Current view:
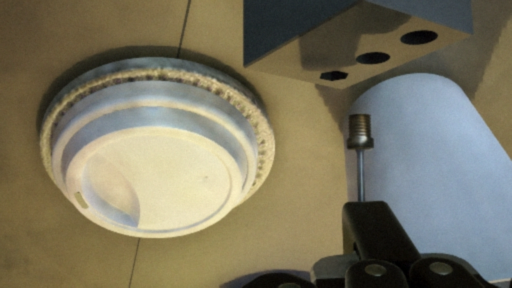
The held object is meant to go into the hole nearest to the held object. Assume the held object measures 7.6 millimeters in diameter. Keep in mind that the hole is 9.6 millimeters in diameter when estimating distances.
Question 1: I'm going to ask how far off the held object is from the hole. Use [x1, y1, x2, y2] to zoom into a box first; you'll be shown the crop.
[260, 0, 470, 210]
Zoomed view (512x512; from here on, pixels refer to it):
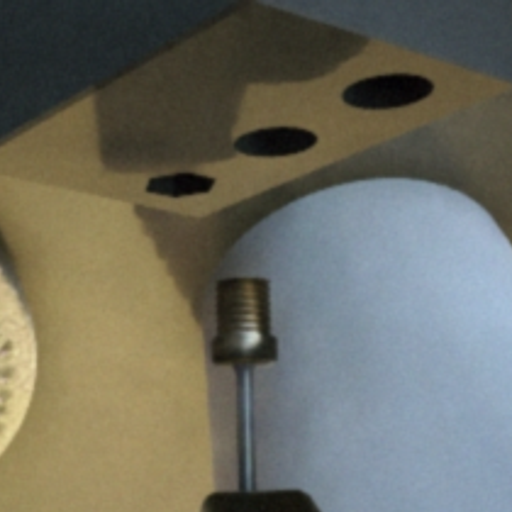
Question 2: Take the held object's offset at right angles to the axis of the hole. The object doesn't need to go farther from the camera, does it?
No, it doesn't.
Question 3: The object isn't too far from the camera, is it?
Yes, it is.
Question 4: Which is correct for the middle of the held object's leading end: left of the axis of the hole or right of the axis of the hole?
Left
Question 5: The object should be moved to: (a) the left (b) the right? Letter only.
b
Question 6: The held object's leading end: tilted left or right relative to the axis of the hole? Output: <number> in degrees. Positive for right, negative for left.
1.2
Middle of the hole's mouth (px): [275, 142]
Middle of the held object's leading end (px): [242, 282]
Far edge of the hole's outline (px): [275, 156]
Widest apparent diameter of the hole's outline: 84 px
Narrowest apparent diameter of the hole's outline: 29 px
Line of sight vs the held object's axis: 80.2°
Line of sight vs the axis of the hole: 69.2°
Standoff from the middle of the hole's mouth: 16.0 mm
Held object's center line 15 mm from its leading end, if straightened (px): [248, 409]
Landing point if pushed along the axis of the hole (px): [236, 152]
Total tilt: 5.9°
